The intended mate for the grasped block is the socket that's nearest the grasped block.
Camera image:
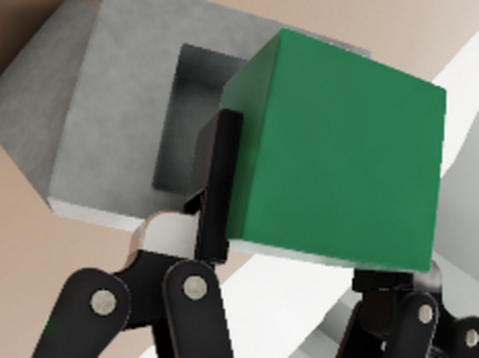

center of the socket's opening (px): (242, 129)
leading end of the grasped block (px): (280, 178)
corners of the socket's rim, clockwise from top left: (182, 42), (319, 80), (306, 219), (151, 188)
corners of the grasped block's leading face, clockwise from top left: (223, 84), (357, 126), (336, 267), (190, 239)
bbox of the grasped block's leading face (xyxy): [190, 84, 357, 267]
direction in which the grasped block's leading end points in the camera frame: [-0.41, 0.21, 0.89]
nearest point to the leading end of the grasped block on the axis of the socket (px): (247, 124)
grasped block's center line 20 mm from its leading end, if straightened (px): (306, 162)
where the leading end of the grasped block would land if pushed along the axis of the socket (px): (274, 182)
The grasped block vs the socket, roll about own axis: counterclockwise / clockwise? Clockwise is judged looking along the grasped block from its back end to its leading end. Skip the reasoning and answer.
clockwise
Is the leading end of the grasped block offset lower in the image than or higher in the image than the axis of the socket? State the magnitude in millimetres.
16.5 mm lower
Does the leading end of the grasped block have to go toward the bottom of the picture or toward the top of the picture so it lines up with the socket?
up
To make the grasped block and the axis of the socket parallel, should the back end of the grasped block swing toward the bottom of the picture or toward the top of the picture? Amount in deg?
6 degrees up
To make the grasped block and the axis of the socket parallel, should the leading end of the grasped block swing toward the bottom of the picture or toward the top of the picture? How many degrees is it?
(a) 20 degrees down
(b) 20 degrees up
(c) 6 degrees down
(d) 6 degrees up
c
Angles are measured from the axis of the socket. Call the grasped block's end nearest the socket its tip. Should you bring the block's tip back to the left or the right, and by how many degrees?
The right, 2°
